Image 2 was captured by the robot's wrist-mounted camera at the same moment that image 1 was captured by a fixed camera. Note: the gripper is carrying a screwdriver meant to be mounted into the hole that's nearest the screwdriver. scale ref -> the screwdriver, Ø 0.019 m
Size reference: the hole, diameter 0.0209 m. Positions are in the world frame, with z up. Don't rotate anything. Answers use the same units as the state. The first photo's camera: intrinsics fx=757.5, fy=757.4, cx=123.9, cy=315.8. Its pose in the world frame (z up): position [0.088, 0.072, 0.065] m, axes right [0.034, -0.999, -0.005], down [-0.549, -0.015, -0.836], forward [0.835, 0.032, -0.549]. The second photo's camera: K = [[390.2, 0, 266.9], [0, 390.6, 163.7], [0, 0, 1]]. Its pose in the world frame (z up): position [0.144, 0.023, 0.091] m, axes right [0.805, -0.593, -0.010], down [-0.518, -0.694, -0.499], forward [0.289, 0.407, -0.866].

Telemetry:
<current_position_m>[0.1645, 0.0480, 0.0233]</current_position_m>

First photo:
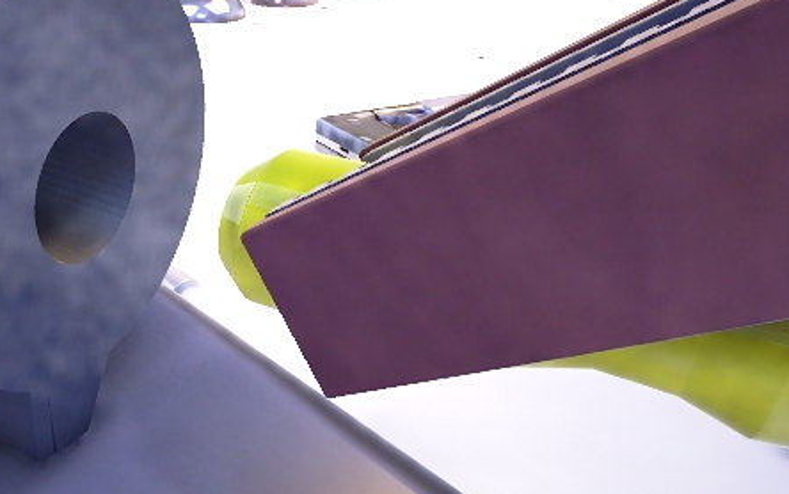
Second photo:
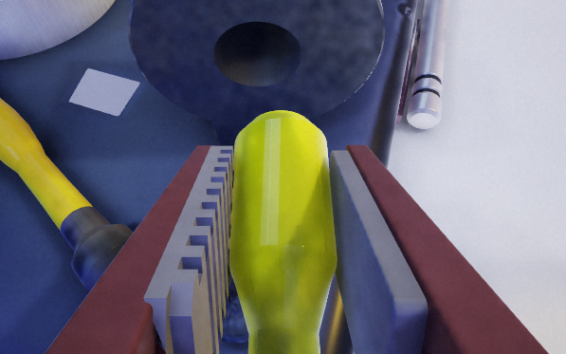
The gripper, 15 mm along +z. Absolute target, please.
[0.1645, 0.0480, 0.0383]

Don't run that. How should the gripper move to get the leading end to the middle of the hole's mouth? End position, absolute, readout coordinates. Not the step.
[0.1731, 0.0680, 0.0232]
